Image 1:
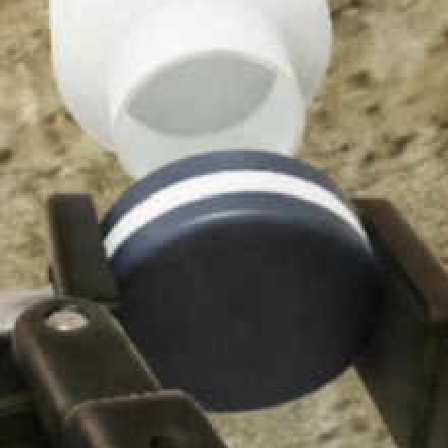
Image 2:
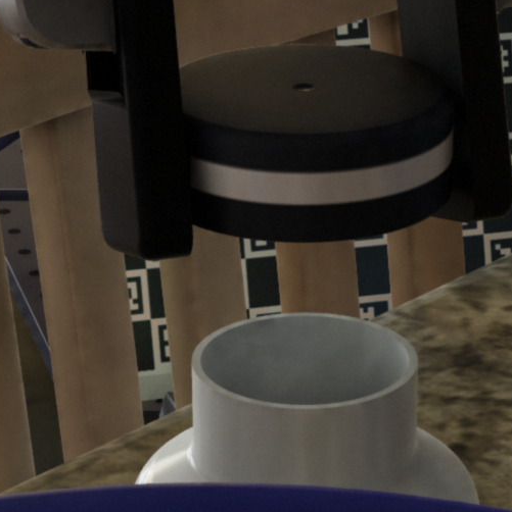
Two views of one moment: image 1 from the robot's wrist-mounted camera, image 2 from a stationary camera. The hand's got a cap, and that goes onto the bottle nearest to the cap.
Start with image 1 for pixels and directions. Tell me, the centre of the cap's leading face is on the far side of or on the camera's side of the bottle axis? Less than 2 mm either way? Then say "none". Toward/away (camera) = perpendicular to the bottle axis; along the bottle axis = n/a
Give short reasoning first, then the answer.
Image 1: leading end at [223, 254], bottle at [208, 129]
Image 2: leading end at [303, 189], bottle at [304, 358]
Let g be the gap along the axis, d the offset away from image 1's camera, and s the offset to the right in image 1
s ≈ -2.1 mm
In image 1 it looks 18.5 mm out along the axis: 0.61 g + 0.79 d + 0.01 s = 18.5
In image 2 it looks 22.8 mm out along the axis: 0.9 g - 0.34 d + 0.25 s = 22.8
Solving: g = 26.9 mm, d = 2.7 mm
=> far side

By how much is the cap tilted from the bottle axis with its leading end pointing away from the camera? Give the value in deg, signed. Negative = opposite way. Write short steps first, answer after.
If it were straight, the cap would be seen about 44° from end-on
It's seen about 43° from end-on
Its back end leans 44 - 43 = 1° towards the camera, so its leading end points away from the camera
=> 1

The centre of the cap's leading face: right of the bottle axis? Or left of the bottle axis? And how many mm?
left, 2.1 mm

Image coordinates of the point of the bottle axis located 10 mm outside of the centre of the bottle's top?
[217, 167]

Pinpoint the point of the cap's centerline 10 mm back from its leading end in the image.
[234, 301]

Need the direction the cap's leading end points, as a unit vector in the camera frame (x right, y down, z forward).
[0.02, -0.60, 0.80]

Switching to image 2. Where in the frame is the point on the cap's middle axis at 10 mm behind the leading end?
[303, 118]

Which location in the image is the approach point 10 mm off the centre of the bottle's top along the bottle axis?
[304, 293]

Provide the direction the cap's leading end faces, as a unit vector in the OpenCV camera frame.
[-0.01, 0.90, 0.43]

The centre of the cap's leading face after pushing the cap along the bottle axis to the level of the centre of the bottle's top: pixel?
[304, 369]

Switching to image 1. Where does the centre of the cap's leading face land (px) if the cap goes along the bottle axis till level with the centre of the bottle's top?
[199, 145]

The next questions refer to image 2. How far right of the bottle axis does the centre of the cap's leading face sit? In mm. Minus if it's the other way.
-0.1

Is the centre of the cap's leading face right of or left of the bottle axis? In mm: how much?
left, 0.1 mm

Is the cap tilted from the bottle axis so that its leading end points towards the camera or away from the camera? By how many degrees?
towards, 1°

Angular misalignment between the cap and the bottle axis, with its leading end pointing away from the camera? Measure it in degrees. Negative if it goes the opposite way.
-1
